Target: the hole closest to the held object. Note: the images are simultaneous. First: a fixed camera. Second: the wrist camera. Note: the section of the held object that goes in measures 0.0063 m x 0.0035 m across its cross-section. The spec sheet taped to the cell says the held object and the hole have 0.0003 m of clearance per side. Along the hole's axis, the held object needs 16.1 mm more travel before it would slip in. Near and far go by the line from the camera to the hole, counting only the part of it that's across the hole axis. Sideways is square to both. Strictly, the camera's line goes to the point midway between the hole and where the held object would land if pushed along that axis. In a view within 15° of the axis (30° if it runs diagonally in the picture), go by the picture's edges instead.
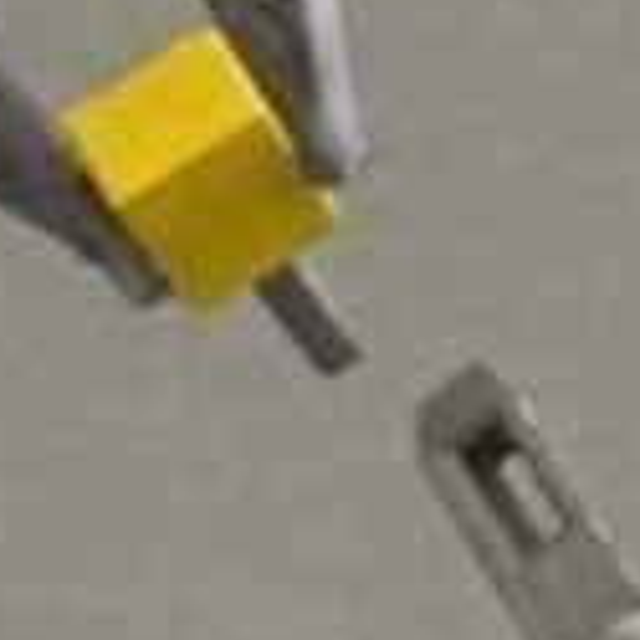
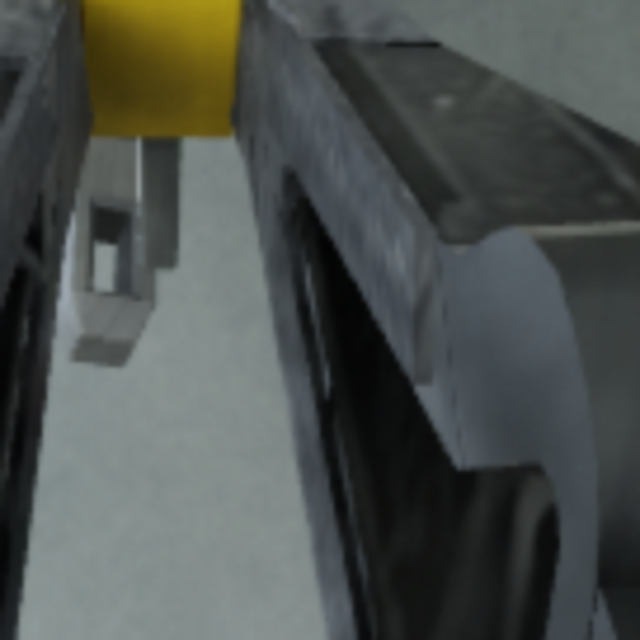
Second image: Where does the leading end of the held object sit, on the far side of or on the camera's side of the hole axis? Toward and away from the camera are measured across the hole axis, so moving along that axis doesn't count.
camera's side

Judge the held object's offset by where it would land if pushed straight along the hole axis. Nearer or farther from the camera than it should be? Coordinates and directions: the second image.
nearer

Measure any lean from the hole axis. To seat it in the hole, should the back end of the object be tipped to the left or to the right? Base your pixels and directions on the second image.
right

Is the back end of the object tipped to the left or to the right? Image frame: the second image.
left

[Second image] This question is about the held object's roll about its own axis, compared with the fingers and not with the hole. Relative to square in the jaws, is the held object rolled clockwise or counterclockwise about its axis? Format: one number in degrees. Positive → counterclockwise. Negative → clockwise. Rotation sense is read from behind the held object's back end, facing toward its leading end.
-1

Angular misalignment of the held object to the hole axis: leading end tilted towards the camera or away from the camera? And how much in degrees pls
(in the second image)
away, 7°

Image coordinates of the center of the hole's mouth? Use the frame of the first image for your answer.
(503, 487)

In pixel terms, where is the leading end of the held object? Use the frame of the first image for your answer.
(333, 348)

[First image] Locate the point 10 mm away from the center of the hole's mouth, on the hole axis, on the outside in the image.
(441, 467)

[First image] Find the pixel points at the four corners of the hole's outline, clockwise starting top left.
(443, 450), (493, 411), (564, 525), (514, 564)

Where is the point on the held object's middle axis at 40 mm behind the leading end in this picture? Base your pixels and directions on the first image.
(191, 156)

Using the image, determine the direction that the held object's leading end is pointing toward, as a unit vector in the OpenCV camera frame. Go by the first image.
[0.20, 0.31, 0.93]

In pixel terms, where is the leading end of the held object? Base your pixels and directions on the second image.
(158, 252)

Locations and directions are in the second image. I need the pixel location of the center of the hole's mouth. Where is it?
(115, 245)

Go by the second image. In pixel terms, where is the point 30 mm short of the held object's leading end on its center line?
(160, 68)

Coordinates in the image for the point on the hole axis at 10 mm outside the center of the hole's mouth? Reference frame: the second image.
(140, 197)

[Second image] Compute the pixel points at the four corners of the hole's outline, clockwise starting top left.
(95, 199), (137, 206), (135, 293), (92, 287)

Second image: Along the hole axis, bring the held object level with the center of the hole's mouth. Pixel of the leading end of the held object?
(114, 330)

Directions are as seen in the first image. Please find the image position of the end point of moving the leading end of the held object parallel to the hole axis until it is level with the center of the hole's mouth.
(435, 383)
